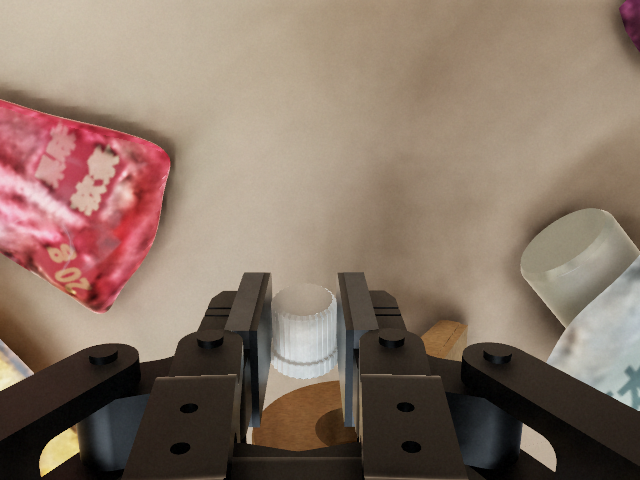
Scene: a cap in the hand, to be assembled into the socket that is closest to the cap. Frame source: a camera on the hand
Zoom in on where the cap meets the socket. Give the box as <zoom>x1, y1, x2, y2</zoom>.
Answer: <zoom>110, 150, 440, 480</zoom>
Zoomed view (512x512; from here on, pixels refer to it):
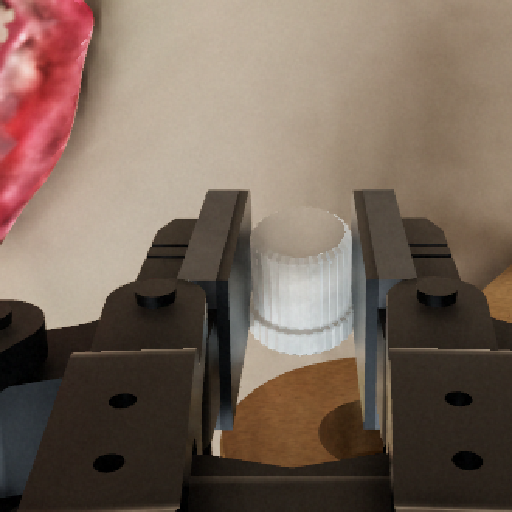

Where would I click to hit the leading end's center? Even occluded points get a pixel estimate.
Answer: (302, 321)

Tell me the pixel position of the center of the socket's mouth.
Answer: (383, 431)

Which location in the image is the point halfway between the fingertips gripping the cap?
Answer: (300, 261)

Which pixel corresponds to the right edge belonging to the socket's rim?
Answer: (449, 432)

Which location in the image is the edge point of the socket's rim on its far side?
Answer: (380, 397)

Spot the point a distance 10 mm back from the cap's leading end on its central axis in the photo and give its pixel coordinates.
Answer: (302, 272)

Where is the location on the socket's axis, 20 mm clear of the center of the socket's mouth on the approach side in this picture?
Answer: (384, 322)

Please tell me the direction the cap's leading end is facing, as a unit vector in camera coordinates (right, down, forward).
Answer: [-0.01, 0.88, 0.48]

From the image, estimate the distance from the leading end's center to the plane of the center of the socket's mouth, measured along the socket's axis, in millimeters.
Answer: 19.1

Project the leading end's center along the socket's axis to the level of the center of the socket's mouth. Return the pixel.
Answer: (303, 424)

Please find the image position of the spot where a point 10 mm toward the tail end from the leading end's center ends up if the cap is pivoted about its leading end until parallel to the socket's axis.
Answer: (301, 265)

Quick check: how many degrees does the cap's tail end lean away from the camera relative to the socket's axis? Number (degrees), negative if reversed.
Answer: -14

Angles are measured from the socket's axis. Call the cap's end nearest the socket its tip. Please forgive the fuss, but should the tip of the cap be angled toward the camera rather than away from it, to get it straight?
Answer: Yes

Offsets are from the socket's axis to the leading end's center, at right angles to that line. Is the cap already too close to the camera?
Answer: No

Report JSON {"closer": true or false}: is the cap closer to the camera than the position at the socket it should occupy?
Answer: {"closer": false}
